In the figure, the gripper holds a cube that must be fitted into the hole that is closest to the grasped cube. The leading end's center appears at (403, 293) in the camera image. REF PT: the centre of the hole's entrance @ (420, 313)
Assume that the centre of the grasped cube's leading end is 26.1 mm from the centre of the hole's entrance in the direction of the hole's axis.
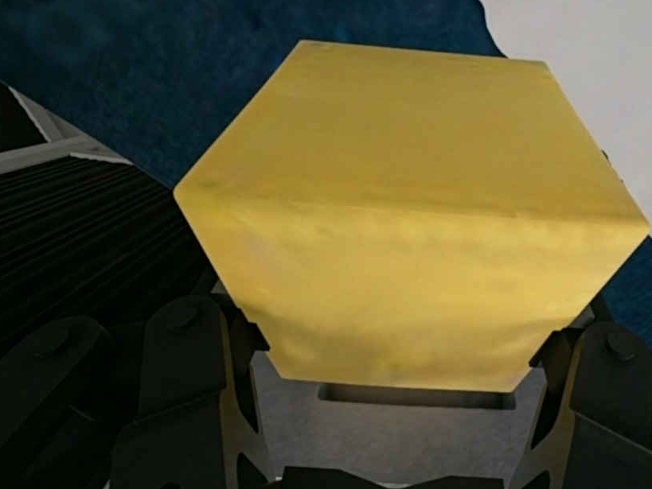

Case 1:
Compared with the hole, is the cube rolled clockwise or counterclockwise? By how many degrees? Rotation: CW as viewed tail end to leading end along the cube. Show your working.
Across its leading end, its midline runs from (308, 286) to (496, 300)
Matched to the hole, that would run from (308, 286) to (496, 299)
So it's rolled about 0°
So: 0 deg

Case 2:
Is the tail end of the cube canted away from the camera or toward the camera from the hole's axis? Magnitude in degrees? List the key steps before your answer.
Leading end at (403, 293)
50 mm back along its center line: (413, 182)
If it were straight, that would be at (410, 200)
The difference has a component of 20.0 px away from the camera
At about 2.87 px/mm, that's 20.0 / 2.87 = 7.0 mm
Its tail end leans asin(7.0 / 50) = 8° that way, so its leading end points toward the camera
So: Away, 8 deg

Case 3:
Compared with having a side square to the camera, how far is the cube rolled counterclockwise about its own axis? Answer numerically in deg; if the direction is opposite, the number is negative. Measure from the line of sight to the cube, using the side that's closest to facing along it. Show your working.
Across its leading end, its midline runs from (308, 286) to (496, 300)
Square to the camera, that would run from (308, 284) to (497, 302)
So it's rolled about 1° counterclockwise
So: 1

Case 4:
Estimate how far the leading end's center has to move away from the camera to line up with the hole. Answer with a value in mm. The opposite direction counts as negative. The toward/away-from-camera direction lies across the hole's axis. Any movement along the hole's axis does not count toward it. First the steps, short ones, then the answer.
Leading end at (403, 293), hole at (420, 313)
Gap along the axis ≈ 26.1 mm
Pushed straight in, it lands at (401, 320)
Its miss has a component of 9.5 px toward the camera
Scale that way ≈ 2.12 px/mm
Offset = 9.5 / 2.12 = 4.5 mm
So: 4.5
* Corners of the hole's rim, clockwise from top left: (346, 239), (497, 249), (517, 412), (316, 400)
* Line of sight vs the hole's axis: 24 deg
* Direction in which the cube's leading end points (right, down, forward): [-0.07, 0.66, 0.75]
